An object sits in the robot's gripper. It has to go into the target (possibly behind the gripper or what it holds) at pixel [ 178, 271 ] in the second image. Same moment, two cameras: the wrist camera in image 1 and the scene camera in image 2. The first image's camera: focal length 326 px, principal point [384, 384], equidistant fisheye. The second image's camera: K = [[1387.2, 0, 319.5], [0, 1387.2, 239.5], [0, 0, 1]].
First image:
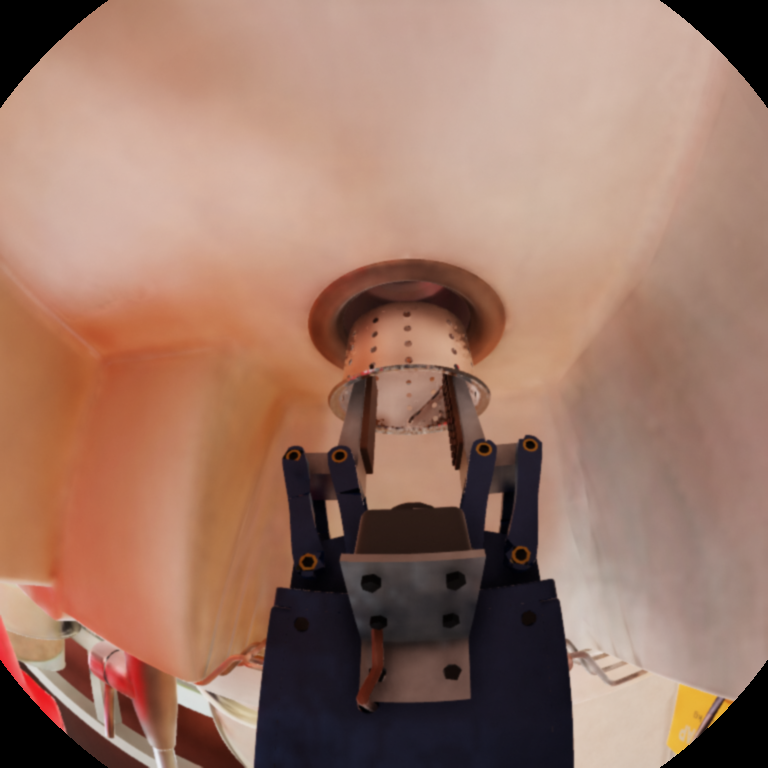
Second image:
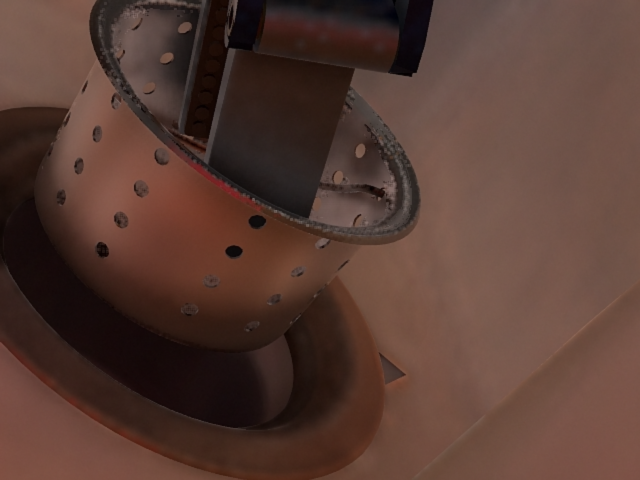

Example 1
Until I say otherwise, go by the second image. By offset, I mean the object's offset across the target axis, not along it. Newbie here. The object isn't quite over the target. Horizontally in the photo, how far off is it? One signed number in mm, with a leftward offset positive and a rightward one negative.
+5 mm
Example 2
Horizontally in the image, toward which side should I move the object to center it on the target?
The right.
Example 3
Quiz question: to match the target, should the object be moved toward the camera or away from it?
Away from it
